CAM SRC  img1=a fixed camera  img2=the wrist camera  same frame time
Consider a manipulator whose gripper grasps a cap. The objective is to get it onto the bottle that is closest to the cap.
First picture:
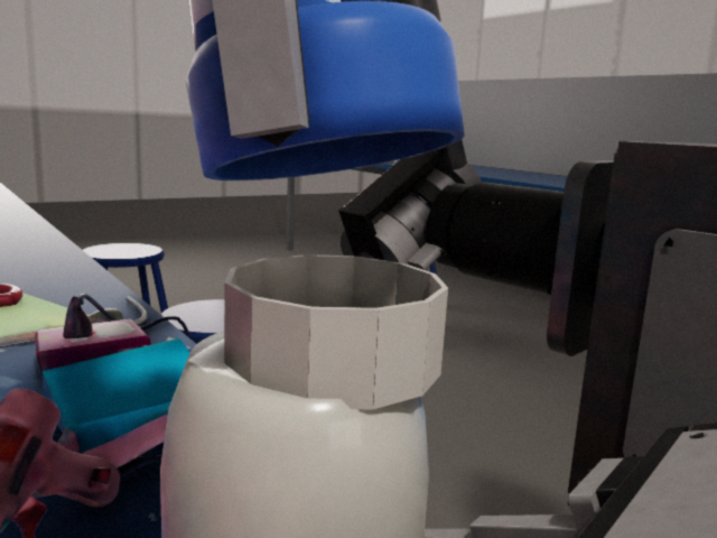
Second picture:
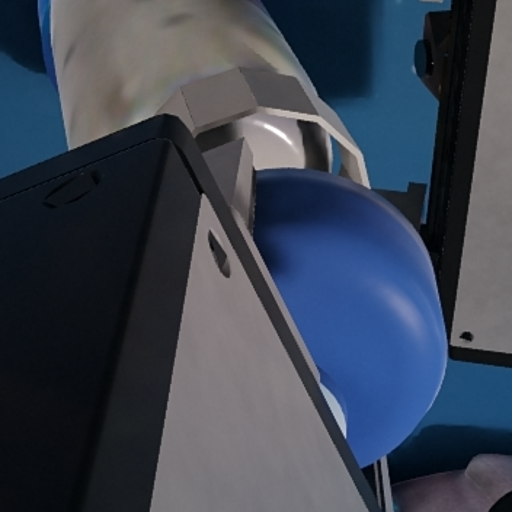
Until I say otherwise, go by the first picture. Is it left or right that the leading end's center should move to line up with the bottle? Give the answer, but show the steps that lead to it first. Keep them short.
Leading end at (334, 158), bottle at (336, 277)
Gap along the axis ≈ 29.0 mm
Pushed straight on, it lands at (330, 279)
Its miss has a component of 6.0 px left
Scale that way ≈ 4.11 px/mm
Offset = 6.0 / 4.11 = 1.5 mm
Answer: Right
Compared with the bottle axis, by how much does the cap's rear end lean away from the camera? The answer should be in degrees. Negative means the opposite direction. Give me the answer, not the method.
11
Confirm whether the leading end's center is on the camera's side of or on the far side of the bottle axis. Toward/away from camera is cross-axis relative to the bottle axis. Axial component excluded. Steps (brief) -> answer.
The first picture: leading end at (334, 158), bottle at (336, 277)
The second picture: leading end at (289, 298), bottle at (259, 218)
Let g be the gap along the axis, d the offset away from the first picture's camera, and s the offset to the right in the first picture
s ≈ -1.5 mm
In the first picture it looks 27.6 mm out along the axis: 0.97 g + 0.24 d = 27.6
In the second picture it looks 17.5 mm out along the axis: 0.54 g - 0.78 d - 0.31 s = 17.5
Solving: g = 28.9 mm, d = -1.8 mm
Answer: Camera's side
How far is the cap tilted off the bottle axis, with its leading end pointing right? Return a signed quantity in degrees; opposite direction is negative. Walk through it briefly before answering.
Leading end at (334, 158)
30 mm back along its center line: (314, 27)
If it were straight, that would be at (340, 20)
The difference has a component of 25.7 px left
At about 4.45 px/mm, that's 25.7 / 4.45 = 5.8 mm
Its rear end leans asin(5.8 / 30) = 11° that way, so its leading end points right
Answer: 11
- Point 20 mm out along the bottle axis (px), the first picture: (339, 196)
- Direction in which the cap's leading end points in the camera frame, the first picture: [0.15, 0.99, 0.05]
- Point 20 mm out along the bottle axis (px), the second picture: (278, 265)
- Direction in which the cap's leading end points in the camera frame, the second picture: [0.03, -0.57, 0.82]
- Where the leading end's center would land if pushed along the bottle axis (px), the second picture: (259, 227)
